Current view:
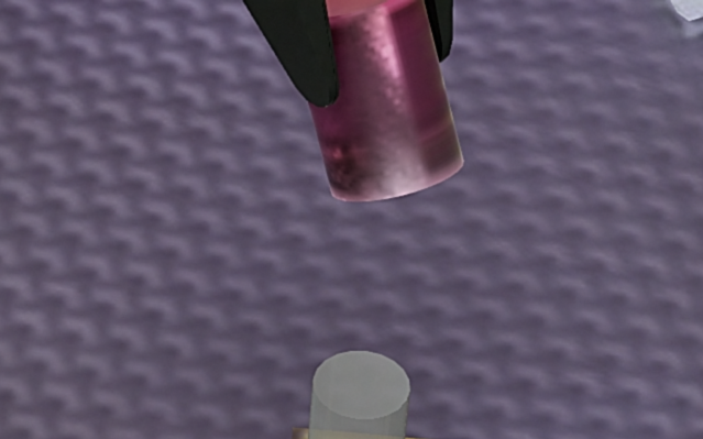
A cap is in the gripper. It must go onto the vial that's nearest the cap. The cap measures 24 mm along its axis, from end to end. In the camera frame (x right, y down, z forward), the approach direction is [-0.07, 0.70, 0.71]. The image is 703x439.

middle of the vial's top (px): (361, 384)
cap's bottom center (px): (397, 177)
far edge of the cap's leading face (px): (409, 156)
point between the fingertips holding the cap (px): (381, 89)
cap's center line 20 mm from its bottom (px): (359, 24)
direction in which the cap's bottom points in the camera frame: [0.24, 0.92, 0.31]
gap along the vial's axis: 35.9 mm
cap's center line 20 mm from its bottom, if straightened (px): (409, 55)
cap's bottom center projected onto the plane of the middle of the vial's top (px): (377, 383)
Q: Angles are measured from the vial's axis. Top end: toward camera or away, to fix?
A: toward
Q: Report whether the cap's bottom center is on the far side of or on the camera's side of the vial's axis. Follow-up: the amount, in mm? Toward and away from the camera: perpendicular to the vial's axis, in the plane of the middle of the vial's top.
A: far side, 0.4 mm
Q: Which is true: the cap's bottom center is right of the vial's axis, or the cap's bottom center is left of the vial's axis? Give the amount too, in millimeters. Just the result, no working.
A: right, 2.0 mm
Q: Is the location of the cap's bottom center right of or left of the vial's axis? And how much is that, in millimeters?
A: right, 2.0 mm
